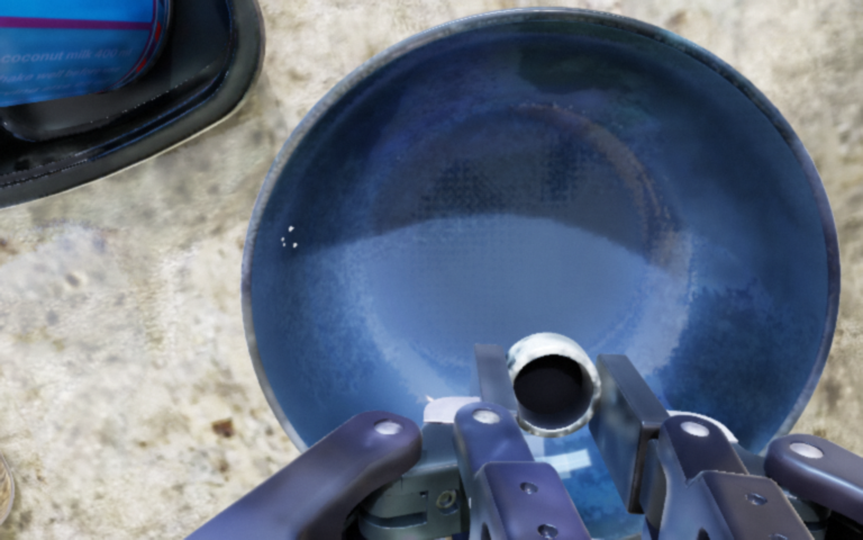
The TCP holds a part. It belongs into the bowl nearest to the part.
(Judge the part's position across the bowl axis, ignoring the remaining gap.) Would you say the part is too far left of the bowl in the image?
No
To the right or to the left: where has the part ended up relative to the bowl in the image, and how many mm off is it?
To the right, 2.0 mm
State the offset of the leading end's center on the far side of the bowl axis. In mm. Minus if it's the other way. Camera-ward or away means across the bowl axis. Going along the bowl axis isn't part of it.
1.3
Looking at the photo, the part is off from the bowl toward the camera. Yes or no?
No
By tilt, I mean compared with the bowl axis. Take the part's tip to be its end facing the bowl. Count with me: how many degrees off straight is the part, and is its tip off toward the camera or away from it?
7 degrees, away from the camera.
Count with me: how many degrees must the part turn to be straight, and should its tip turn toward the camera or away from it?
7 degrees, toward the camera.
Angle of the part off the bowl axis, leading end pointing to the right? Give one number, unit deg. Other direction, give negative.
-5
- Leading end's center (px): (545,376)
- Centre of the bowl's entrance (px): (529,324)
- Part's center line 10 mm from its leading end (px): (551,391)
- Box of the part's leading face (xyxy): [498, 332, 591, 420]
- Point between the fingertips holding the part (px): (544,383)
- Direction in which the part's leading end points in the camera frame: [0.01, -0.20, 0.98]
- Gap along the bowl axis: 30.5 mm
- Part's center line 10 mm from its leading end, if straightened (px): (548,396)
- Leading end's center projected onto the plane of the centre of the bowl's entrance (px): (536,327)
